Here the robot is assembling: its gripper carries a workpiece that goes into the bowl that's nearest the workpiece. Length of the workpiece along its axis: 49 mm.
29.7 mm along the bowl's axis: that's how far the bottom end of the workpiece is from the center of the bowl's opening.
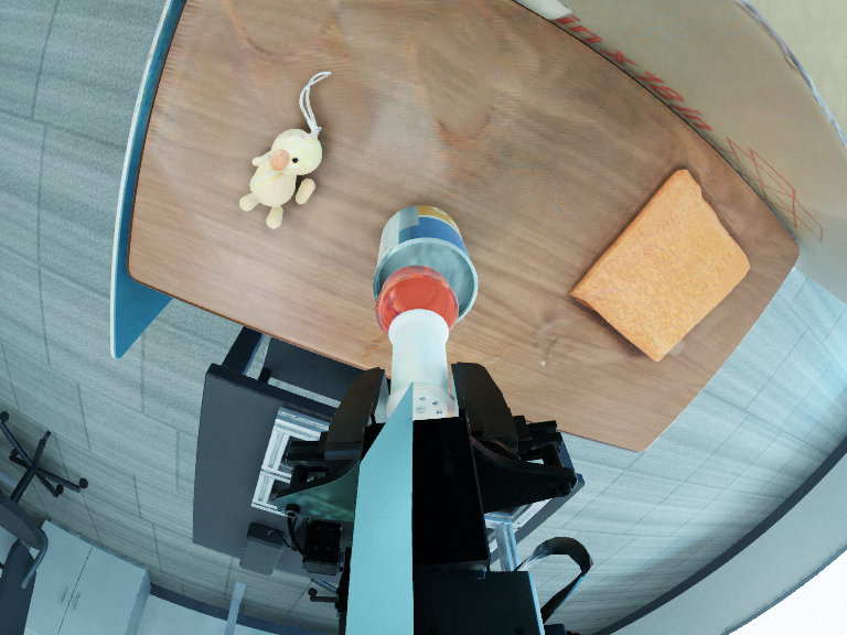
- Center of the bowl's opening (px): (417, 312)
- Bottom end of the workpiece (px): (418, 332)
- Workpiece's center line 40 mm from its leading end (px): (420, 394)
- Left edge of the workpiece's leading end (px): (388, 333)
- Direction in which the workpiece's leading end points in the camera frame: [-0.02, -0.63, 0.78]
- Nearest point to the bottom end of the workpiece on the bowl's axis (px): (418, 342)
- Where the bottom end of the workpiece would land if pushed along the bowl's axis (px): (417, 303)
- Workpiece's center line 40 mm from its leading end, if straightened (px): (421, 384)
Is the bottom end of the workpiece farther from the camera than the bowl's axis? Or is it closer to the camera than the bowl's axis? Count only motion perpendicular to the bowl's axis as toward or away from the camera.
Closer
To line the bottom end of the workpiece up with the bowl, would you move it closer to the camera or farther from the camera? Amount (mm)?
Farther, 5.7 mm
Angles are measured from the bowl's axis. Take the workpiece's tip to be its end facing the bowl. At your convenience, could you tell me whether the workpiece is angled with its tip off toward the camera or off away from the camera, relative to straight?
Toward
